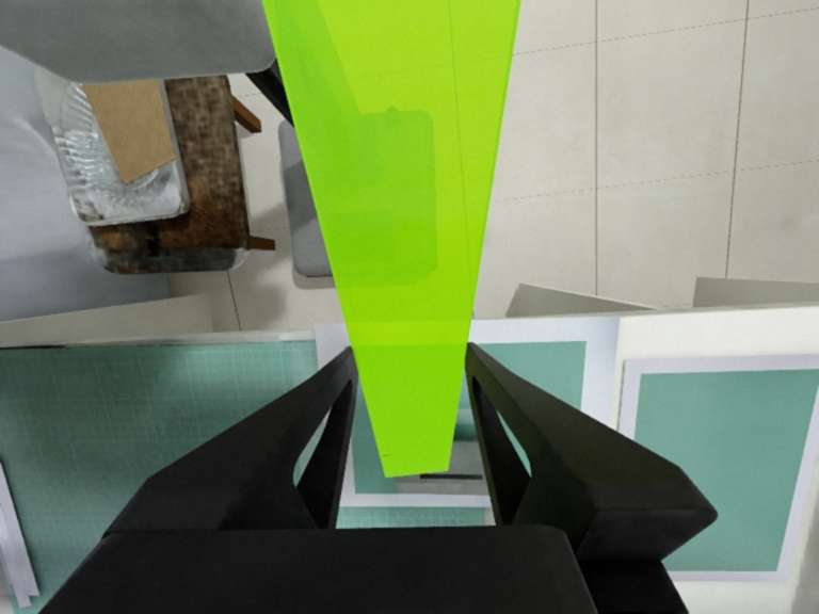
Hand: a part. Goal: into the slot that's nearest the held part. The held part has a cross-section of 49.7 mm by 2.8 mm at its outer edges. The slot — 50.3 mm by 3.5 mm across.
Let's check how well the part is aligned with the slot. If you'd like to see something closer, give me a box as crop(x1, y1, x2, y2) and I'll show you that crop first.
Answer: crop(290, 280, 540, 530)
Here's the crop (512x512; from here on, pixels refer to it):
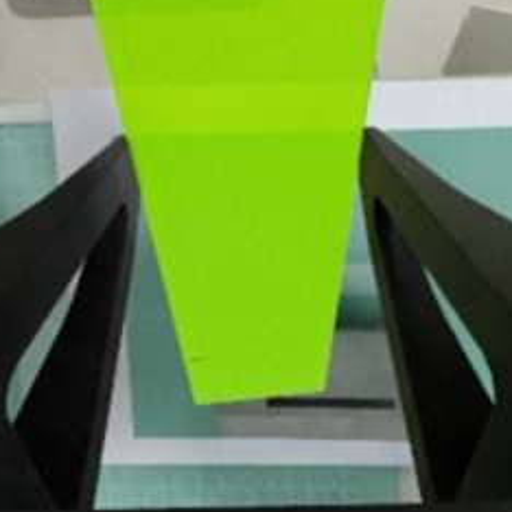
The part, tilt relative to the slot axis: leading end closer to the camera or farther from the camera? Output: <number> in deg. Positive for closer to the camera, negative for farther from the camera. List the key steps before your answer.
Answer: If it were straight, the part would be seen about 17° from end-on
It's seen about 18° from end-on
Its tail end leans 18 - 17 = 1° farther from the camera, so its leading end points closer to the camera
Final answer: 1
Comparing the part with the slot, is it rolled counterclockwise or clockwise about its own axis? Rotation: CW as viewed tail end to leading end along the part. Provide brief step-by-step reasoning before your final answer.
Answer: Across its leading end, its midline runs from (196, 401) to (322, 387)
Matched to the slot, that would run from (196, 393) to (323, 395)
So it's rolled about 6° counterclockwise
Final answer: counterclockwise
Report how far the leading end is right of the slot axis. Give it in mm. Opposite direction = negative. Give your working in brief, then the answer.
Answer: Leading end at (259, 394), slot at (330, 402)
Gap along the axis ≈ 8.5 mm
Pushed straight in, it lands at (260, 401)
Its miss has a component of 70.0 px left
Scale that way ≈ 2.57 px/mm
Offset = 70.0 / 2.57 = 27.2 mm
Final answer: -27.2
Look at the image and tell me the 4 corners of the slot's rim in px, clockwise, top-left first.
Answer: (266, 396), (393, 399), (395, 409), (266, 406)
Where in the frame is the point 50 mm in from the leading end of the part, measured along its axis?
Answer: (257, 337)
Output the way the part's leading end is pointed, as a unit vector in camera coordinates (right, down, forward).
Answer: [0.03, 0.77, 0.63]
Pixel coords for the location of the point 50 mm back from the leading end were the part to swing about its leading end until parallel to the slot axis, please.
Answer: (257, 339)
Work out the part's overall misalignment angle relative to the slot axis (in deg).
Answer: 1°
